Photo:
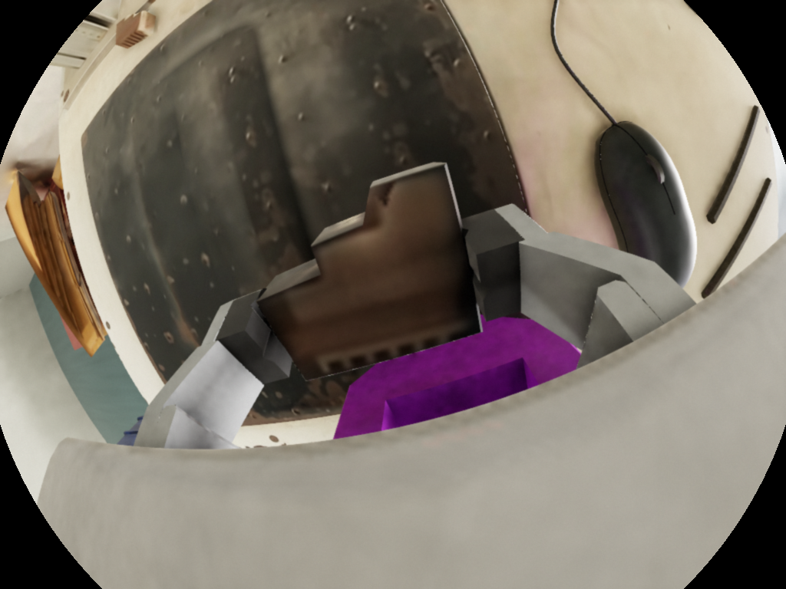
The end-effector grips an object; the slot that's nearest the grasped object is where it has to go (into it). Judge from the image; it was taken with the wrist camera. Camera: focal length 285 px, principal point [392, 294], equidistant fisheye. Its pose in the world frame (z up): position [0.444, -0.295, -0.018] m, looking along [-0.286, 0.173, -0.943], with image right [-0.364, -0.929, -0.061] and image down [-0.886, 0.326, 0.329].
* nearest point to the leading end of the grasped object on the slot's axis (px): [430, 325]
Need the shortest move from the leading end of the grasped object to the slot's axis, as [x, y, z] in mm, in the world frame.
[0.0, -12.0, -2.8]
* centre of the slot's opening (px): [456, 396]
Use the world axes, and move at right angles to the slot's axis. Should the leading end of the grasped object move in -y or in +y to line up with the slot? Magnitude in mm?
-y, 12.0 mm
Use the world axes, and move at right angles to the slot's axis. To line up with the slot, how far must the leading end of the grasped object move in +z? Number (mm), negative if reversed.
-2.8
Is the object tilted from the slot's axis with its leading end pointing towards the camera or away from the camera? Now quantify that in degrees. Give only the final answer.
away, 9°
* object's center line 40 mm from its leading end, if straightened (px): [328, 202]
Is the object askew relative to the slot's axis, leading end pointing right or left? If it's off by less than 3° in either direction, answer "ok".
ok
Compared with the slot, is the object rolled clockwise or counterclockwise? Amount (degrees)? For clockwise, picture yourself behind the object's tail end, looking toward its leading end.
counterclockwise, 2°
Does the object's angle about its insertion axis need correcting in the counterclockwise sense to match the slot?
No.
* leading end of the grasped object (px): [389, 343]
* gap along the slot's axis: 27.1 mm
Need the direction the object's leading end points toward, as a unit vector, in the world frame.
[-0.99, 0.05, -0.15]
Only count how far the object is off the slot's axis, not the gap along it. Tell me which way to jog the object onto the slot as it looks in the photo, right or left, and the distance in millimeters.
Right, 12.3 millimeters
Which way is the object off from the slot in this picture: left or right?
left
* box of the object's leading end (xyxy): [305, 302, 484, 383]
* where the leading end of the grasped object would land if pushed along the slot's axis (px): [421, 412]
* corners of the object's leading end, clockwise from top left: [315, 347], [467, 302], [484, 333], [305, 383]
